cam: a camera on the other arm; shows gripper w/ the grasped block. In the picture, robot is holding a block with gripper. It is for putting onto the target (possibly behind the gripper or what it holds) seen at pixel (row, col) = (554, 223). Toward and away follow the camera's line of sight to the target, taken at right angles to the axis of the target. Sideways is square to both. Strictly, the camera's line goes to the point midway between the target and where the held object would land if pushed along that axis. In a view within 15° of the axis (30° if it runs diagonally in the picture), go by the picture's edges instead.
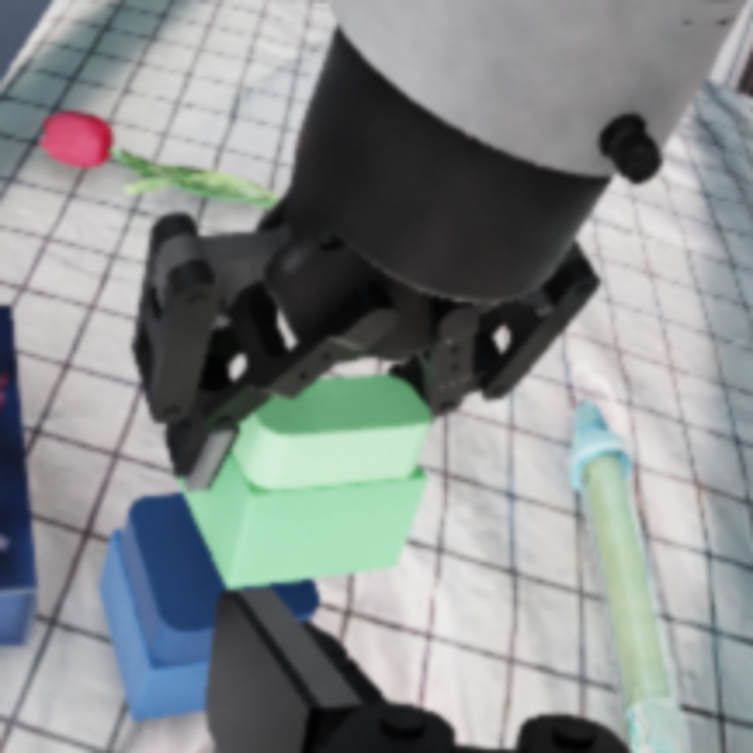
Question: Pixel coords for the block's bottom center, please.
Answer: x=281, y=516
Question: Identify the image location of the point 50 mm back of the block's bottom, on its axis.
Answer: x=313, y=393
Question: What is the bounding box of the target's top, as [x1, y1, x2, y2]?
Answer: [122, 480, 328, 637]
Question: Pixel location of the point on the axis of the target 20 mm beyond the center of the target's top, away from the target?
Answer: x=237, y=518
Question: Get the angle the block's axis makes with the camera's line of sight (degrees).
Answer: 52°
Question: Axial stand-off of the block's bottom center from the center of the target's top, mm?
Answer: 19.2 mm
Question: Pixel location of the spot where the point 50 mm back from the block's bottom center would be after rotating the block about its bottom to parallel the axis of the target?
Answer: x=321, y=413
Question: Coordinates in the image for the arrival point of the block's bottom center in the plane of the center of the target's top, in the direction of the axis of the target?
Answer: x=267, y=550
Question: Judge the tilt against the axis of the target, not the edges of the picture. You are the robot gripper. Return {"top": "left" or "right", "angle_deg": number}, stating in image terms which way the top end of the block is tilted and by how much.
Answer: {"top": "left", "angle_deg": 5}
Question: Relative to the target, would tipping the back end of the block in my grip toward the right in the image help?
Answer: Yes
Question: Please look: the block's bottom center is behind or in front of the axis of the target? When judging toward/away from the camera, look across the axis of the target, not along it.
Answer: Behind
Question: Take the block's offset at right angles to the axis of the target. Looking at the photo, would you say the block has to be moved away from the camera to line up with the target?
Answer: No
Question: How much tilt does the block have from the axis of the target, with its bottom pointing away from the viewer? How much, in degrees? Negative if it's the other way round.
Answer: -10
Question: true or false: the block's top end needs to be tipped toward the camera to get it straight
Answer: true
